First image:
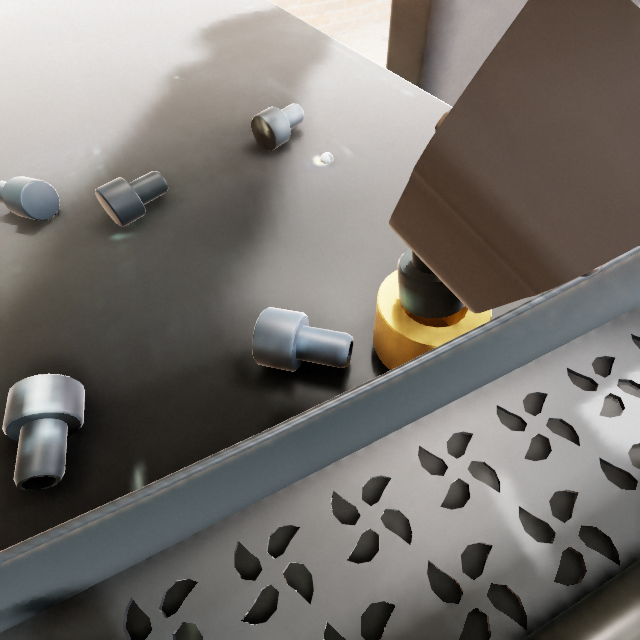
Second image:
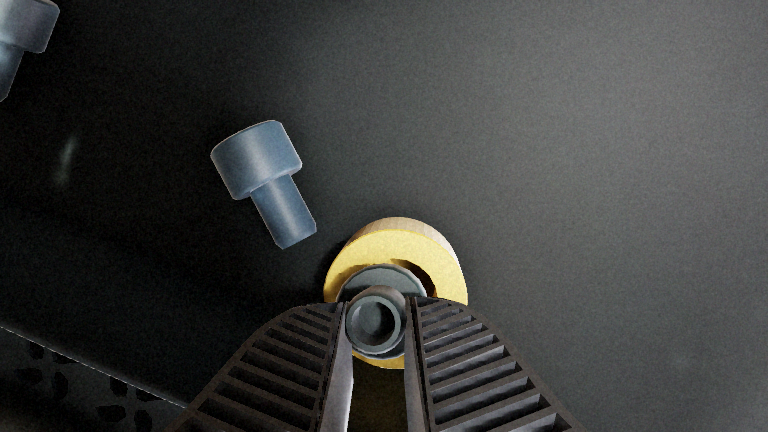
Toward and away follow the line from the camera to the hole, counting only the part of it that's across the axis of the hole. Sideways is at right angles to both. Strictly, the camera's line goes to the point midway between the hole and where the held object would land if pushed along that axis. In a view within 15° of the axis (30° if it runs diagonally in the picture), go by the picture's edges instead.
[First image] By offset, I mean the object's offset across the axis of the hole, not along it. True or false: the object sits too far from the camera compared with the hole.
False
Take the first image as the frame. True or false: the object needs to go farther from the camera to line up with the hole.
True
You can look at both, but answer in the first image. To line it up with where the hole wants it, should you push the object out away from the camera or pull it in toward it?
Push out
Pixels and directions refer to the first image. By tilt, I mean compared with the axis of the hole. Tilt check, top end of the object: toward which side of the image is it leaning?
Left
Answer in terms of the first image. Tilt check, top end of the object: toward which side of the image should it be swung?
Right
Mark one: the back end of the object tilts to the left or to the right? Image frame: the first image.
left
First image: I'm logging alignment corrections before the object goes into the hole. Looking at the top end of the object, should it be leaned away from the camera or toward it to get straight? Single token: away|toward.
toward
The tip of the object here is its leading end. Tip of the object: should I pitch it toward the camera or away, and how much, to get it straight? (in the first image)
Away, 3.4°
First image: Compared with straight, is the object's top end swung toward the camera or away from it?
The top end is swung away from the camera.
